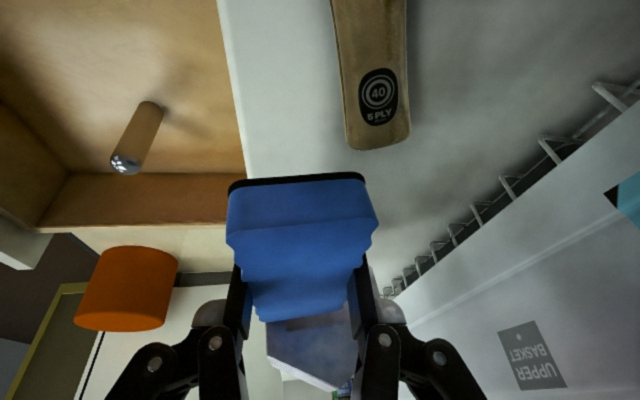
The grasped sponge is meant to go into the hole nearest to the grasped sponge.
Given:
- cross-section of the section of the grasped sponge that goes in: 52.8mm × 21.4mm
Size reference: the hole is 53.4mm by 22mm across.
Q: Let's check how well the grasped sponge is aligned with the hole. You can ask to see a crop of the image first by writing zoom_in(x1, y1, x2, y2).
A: zoom_in(160, 100, 400, 340)
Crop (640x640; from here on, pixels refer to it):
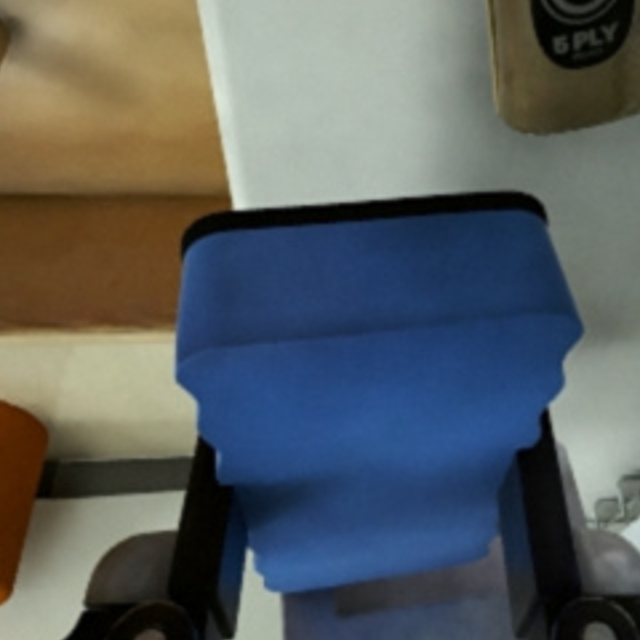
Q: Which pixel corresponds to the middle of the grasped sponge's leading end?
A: (375, 533)
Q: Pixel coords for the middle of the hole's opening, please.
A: (440, 551)
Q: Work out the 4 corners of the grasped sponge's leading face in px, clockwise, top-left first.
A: (278, 504), (458, 478), (476, 563), (282, 595)
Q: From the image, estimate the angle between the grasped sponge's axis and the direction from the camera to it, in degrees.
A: 18 degrees
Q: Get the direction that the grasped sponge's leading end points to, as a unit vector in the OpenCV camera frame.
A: [-0.06, 0.62, 0.78]
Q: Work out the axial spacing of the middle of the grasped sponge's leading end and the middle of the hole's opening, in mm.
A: 1.5 mm
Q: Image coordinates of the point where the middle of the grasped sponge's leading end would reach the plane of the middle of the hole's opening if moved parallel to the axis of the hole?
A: (375, 535)
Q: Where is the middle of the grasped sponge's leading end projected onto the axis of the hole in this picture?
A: (441, 550)
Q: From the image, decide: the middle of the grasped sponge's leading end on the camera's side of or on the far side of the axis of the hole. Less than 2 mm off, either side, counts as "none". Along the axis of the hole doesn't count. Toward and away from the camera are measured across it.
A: none
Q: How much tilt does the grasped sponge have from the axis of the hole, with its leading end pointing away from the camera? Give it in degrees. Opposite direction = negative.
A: -1
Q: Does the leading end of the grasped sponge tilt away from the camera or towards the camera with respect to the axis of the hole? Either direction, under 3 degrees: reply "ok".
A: ok
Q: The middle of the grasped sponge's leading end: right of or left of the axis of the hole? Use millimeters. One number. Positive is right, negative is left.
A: -16.4
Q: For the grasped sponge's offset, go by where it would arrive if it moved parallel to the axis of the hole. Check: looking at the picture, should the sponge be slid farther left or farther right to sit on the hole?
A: Farther right
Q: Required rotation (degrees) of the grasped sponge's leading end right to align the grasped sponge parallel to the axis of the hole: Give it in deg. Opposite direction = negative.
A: -1
